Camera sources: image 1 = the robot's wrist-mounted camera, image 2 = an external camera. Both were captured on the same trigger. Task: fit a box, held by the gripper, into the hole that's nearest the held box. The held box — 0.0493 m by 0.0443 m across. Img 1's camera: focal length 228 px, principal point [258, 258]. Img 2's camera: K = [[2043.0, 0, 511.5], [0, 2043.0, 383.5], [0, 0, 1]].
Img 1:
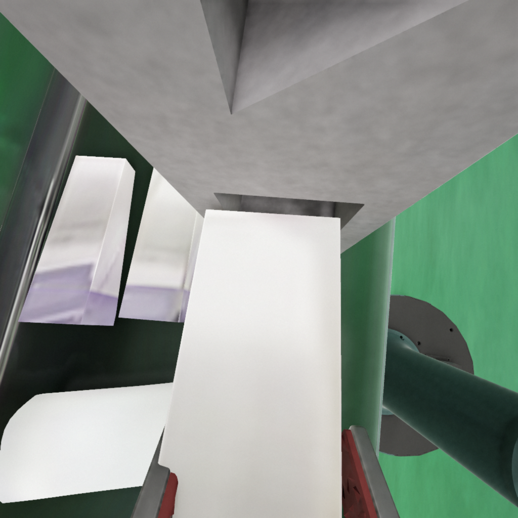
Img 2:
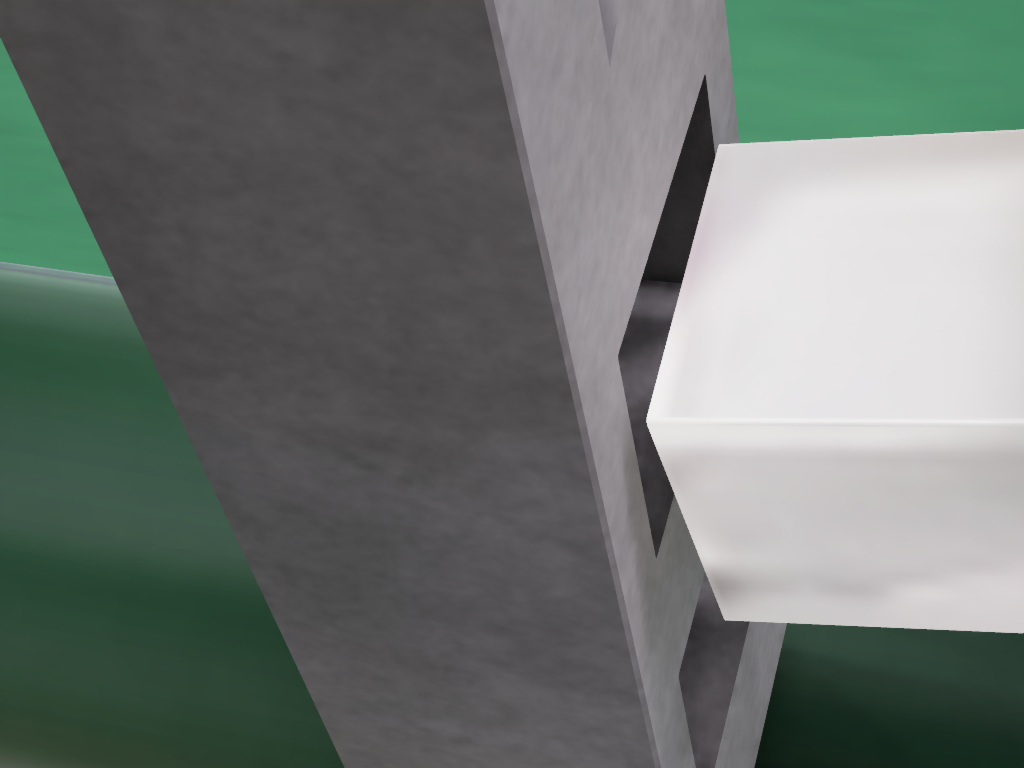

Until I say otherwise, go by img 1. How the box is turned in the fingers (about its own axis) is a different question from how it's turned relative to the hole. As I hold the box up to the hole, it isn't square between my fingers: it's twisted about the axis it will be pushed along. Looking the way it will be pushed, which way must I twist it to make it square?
Clockwise
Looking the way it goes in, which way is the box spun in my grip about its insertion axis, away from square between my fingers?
Counterclockwise
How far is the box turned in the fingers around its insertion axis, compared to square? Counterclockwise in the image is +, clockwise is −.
7.3°
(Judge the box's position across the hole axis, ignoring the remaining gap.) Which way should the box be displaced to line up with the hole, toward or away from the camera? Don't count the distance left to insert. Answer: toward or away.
toward
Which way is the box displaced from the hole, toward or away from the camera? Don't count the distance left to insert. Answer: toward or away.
away
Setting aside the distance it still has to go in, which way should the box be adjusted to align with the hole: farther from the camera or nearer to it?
Nearer
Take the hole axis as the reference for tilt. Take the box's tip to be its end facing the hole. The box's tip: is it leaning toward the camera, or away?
away
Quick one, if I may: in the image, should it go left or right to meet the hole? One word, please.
right
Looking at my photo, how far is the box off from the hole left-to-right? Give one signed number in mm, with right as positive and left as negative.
-5.1 mm
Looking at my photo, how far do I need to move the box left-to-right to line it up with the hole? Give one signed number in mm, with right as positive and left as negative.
+5.1 mm
